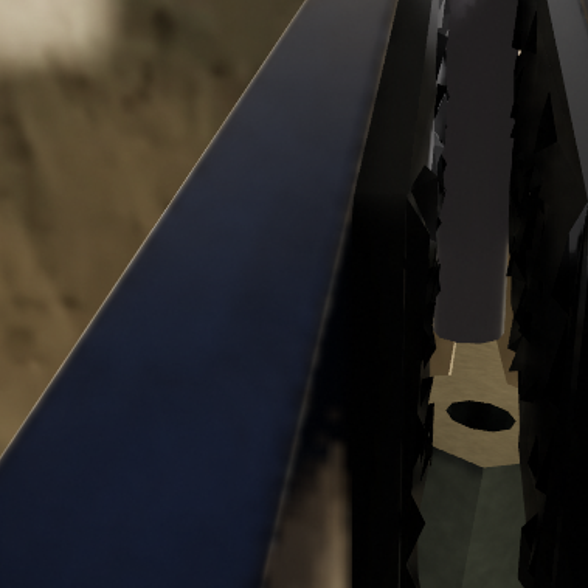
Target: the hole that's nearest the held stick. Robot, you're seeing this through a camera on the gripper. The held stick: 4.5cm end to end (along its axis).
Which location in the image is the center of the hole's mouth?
(480, 415)
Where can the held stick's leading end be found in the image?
(468, 331)
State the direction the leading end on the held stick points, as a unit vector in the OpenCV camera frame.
[-0.03, 0.98, 0.21]
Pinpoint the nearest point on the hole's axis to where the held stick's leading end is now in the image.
(500, 308)
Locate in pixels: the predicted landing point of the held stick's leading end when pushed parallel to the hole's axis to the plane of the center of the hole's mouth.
(448, 446)
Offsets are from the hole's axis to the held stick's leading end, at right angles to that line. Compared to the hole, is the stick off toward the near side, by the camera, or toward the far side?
Toward the near side, 7.8 mm.
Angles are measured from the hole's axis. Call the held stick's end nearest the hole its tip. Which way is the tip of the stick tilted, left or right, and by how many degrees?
Right, 7 degrees
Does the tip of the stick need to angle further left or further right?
Further left
